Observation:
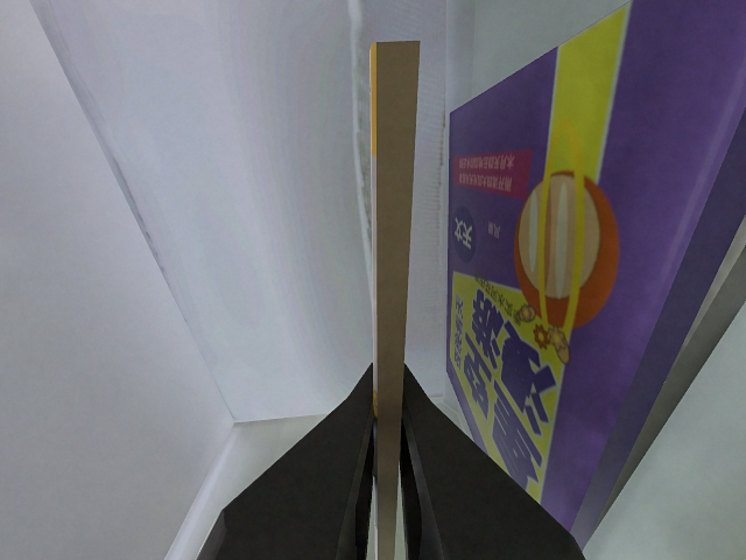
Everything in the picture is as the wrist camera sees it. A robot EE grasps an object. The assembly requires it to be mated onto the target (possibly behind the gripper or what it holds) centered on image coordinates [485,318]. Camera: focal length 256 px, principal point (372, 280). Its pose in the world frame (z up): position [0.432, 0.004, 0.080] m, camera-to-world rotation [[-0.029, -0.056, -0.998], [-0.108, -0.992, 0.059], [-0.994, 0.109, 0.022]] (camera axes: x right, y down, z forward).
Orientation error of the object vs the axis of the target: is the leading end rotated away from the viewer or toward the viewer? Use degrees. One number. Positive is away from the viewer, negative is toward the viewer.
-0.6
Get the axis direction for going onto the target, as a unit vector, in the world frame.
[0.00, 0.00, -1.00]
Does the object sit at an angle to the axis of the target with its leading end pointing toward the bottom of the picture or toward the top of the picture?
Down
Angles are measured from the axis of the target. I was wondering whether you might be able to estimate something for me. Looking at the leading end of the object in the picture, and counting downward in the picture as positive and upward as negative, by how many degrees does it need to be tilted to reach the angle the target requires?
-7.4°
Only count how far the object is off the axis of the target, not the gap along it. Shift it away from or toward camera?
Toward
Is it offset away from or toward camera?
Away
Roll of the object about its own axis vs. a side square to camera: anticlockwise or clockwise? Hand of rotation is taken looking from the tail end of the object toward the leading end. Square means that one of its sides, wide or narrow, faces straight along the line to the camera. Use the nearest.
Clockwise
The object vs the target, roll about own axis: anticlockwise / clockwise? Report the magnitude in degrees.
Anticlockwise, 1.1°
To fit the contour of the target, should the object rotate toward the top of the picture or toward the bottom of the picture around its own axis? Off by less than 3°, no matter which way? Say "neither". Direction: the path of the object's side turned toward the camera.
neither
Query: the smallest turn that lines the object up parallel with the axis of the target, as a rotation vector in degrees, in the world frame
[7, 2, 0]
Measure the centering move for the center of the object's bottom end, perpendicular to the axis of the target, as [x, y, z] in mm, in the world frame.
[11.9, 5.0, 0.0]
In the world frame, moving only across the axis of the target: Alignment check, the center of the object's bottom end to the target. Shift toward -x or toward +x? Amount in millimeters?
+x, 11.9 mm
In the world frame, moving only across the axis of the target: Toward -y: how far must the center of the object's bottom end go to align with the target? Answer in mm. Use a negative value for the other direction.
-5.0
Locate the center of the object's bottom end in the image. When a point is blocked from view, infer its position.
(394, 333)
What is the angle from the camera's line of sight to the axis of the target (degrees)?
68.7°
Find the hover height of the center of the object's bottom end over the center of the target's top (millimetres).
48.8 mm
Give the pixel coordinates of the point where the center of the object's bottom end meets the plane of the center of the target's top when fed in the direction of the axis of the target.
(478, 325)
